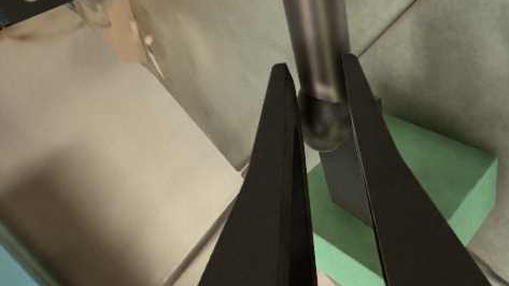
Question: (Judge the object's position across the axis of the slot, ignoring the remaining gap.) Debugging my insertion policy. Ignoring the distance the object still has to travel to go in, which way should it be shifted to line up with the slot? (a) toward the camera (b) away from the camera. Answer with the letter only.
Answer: b
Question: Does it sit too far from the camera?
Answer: No.
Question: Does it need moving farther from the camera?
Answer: Yes.
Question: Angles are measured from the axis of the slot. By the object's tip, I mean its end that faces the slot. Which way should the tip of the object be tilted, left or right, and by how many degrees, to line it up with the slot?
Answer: Right, 3.2 degrees
